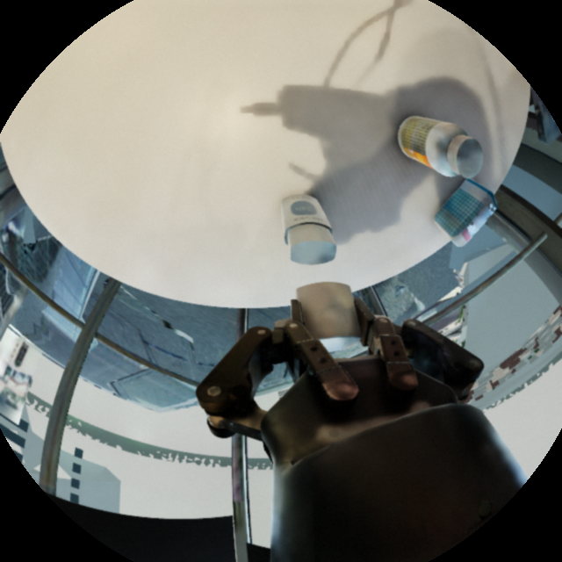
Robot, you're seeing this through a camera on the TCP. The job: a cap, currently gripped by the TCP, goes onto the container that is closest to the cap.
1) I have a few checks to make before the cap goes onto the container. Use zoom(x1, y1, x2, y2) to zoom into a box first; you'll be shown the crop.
zoom(220, 210, 410, 400)
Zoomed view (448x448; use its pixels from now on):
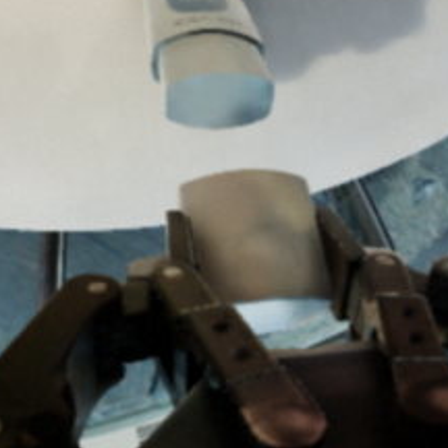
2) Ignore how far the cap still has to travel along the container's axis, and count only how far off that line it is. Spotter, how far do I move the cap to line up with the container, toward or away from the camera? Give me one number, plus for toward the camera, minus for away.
+20.2 mm
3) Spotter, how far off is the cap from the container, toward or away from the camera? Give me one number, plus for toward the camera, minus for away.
-20.2 mm
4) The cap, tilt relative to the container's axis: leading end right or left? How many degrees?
right, 4°
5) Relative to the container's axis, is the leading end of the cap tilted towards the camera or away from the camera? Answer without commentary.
towards
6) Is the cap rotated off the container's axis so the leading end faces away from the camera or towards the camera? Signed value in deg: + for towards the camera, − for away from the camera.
8
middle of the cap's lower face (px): (241, 195)
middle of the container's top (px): (220, 102)
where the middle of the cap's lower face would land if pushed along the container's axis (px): (228, 143)
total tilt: 9°
